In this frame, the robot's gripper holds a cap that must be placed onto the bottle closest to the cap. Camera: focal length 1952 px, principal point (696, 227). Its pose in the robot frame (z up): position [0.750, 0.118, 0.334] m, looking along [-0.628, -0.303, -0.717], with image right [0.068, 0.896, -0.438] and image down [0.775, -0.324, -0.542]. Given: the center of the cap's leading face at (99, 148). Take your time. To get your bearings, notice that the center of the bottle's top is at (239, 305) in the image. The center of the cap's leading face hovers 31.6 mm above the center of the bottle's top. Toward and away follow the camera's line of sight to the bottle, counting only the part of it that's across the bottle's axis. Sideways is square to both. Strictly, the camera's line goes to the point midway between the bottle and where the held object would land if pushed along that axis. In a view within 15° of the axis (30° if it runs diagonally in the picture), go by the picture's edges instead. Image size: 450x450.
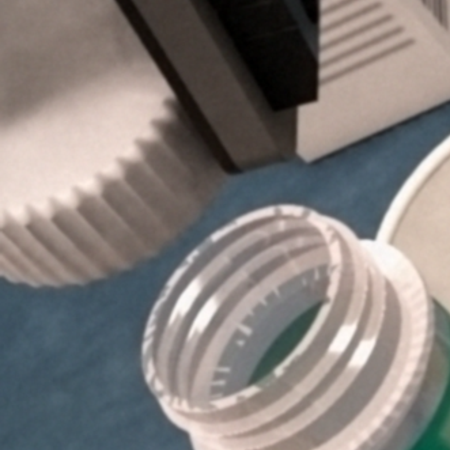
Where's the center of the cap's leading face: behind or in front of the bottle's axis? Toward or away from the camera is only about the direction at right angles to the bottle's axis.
In front

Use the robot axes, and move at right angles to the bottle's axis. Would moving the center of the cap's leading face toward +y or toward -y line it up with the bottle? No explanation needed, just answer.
-y

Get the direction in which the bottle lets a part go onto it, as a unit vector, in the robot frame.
[0.00, 0.00, -1.00]

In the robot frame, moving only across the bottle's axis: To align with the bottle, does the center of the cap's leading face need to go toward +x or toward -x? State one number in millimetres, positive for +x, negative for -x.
0

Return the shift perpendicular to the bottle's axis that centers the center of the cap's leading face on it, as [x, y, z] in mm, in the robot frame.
[0.4, -3.9, 0.0]

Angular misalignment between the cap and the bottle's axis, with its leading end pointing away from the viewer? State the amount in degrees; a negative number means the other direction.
13

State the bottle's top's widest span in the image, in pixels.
245 px

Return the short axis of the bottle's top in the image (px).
151 px

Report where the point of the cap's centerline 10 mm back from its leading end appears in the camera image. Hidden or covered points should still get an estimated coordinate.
(55, 98)

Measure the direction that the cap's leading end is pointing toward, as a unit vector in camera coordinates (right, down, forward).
[0.23, 0.52, 0.83]

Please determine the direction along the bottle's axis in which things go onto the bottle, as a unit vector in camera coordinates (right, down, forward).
[0.44, 0.54, 0.72]

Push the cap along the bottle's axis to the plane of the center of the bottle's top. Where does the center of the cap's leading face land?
(265, 293)
